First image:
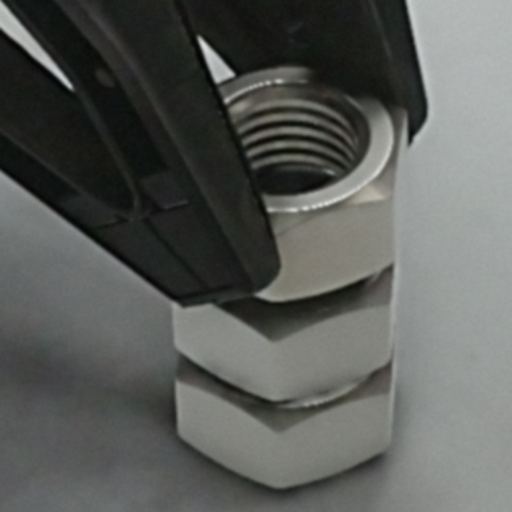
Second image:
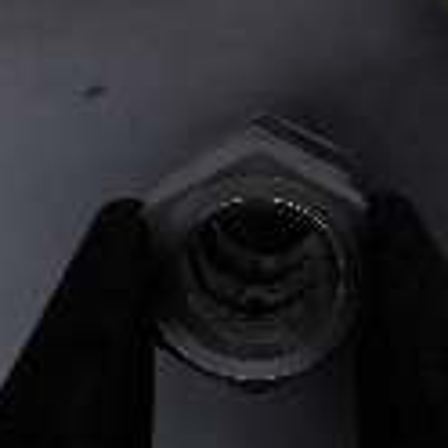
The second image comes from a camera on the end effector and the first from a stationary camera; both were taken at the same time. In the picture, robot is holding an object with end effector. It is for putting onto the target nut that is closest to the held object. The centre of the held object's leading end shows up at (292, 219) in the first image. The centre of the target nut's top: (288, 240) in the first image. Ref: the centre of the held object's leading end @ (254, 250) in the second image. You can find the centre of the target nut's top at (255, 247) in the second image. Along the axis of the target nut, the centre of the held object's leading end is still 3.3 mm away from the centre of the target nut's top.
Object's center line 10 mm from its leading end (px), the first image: (287, 151)
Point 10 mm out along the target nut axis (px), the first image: (288, 174)
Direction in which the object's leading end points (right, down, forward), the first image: [0.06, 0.70, 0.71]
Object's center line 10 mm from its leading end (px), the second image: (256, 275)
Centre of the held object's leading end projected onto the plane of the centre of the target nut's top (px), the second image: (254, 244)
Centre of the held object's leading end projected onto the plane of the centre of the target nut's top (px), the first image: (292, 241)
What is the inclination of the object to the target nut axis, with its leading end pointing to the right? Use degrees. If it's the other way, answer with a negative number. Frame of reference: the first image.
3
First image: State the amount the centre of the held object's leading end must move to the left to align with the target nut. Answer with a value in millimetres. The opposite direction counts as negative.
0.4
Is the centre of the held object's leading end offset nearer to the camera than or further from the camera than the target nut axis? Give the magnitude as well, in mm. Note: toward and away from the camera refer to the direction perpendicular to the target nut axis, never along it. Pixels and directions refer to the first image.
0.1 mm nearer
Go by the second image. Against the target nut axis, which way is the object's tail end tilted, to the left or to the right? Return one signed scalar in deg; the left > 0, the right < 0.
-1
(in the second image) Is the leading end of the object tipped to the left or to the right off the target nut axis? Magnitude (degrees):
1° left
